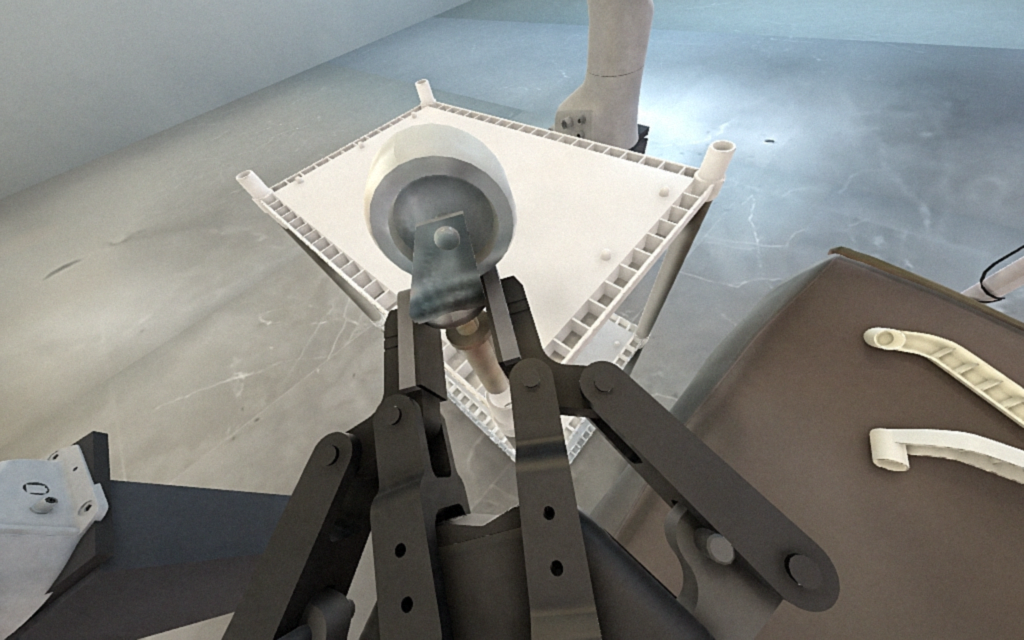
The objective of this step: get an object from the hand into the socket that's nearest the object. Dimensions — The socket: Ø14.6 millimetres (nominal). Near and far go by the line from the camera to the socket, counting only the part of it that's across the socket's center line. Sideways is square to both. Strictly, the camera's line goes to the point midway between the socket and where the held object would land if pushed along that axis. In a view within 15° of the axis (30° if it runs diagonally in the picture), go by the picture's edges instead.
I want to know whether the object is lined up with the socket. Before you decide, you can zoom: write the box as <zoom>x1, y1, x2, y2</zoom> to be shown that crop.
<zoom>450, 330, 550, 430</zoom>
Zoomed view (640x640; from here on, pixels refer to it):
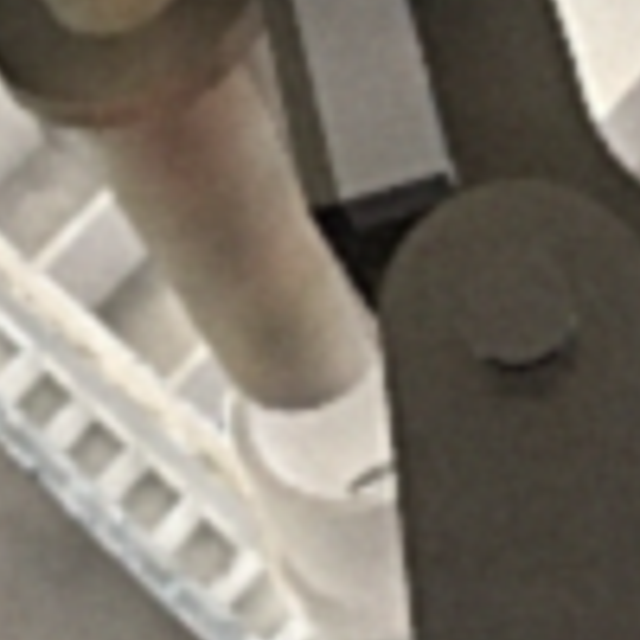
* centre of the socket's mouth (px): x=340, y=400
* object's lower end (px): x=311, y=350
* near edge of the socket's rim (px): x=378, y=482
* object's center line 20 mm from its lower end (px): x=256, y=230
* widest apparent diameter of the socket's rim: 187 px
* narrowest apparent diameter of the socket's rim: 172 px
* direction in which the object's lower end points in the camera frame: [0.17, 0.62, 0.77]
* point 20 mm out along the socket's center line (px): x=295, y=305
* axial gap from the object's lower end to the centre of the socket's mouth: 3.0 mm
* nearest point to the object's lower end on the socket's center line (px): x=334, y=387
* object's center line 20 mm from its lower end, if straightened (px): x=263, y=249
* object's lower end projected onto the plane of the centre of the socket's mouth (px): x=317, y=363

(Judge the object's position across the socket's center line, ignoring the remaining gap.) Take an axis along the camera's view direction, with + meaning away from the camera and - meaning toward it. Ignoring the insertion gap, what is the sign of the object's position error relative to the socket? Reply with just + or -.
+

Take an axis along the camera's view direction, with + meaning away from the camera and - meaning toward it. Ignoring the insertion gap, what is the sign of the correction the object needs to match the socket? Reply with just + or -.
-

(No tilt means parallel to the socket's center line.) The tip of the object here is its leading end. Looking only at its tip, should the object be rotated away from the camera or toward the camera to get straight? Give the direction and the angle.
Away from the camera, 4.9°
